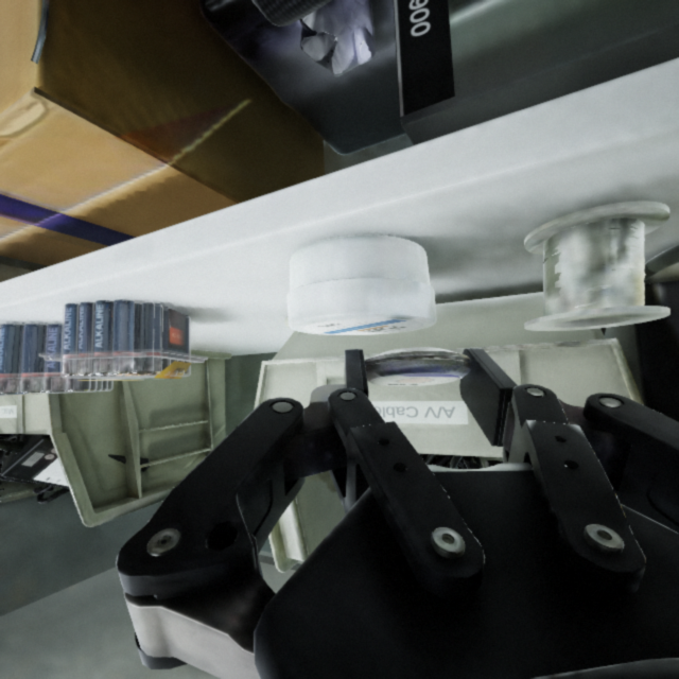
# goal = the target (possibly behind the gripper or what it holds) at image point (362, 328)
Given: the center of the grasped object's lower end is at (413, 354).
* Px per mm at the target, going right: 2.5
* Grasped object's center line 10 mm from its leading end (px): (414, 378)
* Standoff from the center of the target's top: 11.1 mm
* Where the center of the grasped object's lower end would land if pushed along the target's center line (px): (411, 326)
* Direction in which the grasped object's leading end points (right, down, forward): [-0.02, -0.97, 0.25]

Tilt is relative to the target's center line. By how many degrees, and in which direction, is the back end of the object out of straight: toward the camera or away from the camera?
8°, toward the camera

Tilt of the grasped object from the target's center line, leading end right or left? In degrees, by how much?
0°
